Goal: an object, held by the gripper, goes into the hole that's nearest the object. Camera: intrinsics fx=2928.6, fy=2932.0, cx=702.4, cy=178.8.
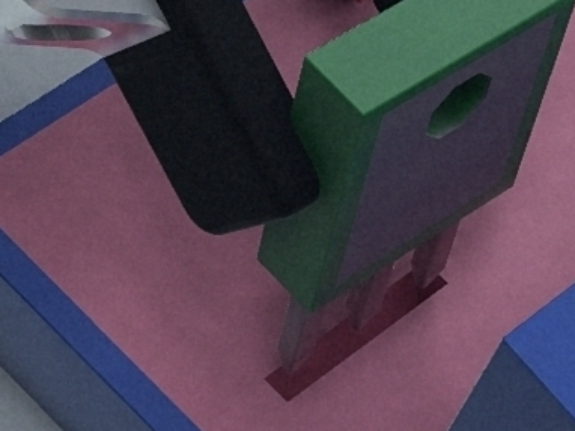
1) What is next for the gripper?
Swing the object's rear end 3° left and 3° to the near side, pivoting on its bottom. Then slide it straight in.
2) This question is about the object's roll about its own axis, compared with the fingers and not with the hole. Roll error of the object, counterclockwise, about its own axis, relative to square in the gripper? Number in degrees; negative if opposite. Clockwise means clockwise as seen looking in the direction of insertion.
1
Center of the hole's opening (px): (357, 330)
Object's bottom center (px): (357, 325)
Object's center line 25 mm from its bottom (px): (395, 194)
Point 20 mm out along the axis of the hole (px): (374, 233)
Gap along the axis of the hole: 1 mm
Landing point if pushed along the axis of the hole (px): (356, 332)
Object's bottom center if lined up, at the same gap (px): (358, 324)
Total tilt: 5°
